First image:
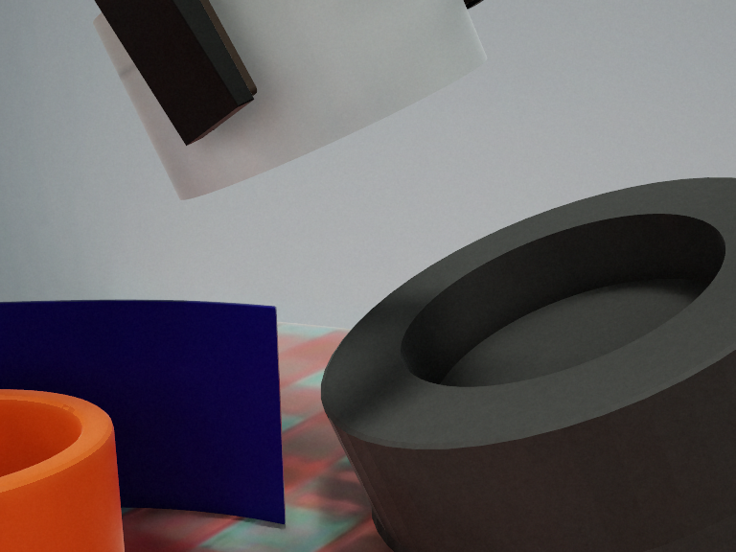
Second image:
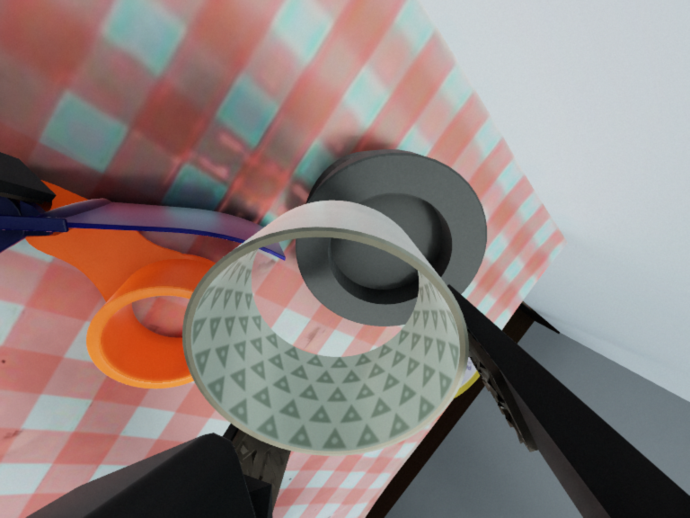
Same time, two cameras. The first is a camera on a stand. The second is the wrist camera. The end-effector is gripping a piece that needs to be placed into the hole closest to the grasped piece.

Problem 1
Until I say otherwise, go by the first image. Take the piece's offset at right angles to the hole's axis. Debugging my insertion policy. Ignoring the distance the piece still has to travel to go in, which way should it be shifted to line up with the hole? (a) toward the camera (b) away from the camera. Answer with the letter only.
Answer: a
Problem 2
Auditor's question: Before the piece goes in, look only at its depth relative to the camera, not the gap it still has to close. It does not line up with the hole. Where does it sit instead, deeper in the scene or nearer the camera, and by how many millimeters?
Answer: Deeper in the scene, 5.7 mm
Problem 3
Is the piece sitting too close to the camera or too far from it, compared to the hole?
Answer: Too far
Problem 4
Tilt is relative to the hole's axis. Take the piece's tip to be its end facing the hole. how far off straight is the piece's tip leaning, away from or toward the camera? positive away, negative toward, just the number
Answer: -6°
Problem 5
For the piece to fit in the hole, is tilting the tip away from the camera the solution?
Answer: Yes
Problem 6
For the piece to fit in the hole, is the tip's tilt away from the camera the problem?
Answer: No
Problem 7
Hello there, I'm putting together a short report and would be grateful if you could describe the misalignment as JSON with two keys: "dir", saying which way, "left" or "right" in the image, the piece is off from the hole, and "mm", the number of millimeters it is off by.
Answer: {"dir": "left", "mm": 34.7}
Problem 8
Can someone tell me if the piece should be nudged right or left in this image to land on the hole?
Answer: It should be nudged right.
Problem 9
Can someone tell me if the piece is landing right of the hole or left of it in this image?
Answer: It's landing left of it.
